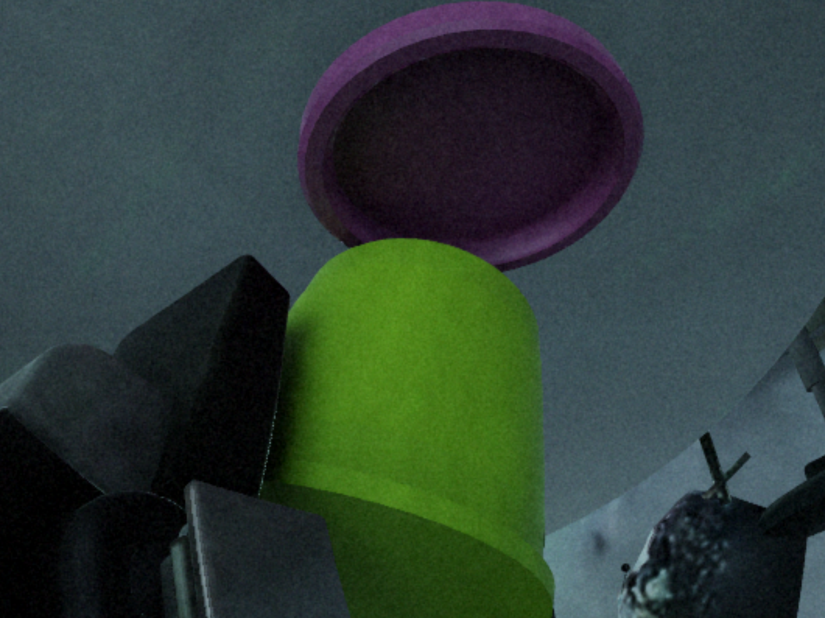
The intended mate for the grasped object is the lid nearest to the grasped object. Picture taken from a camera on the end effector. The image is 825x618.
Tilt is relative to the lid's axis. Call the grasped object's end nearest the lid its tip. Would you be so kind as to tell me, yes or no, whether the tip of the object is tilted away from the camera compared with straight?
Yes
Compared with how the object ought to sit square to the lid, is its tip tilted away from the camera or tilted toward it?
Away from the camera
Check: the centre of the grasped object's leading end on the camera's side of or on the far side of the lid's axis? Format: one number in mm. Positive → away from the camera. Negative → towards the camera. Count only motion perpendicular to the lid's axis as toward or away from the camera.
23.3
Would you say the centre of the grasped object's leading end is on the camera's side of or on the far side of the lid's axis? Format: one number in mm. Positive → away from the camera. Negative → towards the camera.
23.3
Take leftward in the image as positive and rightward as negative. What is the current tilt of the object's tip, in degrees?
-13°
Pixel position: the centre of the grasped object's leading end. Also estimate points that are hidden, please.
x=422, y=327
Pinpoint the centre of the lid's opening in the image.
x=480, y=173
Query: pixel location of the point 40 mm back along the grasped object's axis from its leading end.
x=368, y=550
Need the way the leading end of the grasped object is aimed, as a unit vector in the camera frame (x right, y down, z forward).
[0.20, -0.47, 0.86]
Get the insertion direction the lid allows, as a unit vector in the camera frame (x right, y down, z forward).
[-0.07, -0.66, 0.75]
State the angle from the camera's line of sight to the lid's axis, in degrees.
45°
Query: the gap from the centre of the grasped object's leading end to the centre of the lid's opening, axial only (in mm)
8.0 mm
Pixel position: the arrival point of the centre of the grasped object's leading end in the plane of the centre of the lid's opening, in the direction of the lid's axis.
x=416, y=287
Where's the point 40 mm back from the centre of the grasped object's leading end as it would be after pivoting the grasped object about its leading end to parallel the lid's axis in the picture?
x=456, y=575
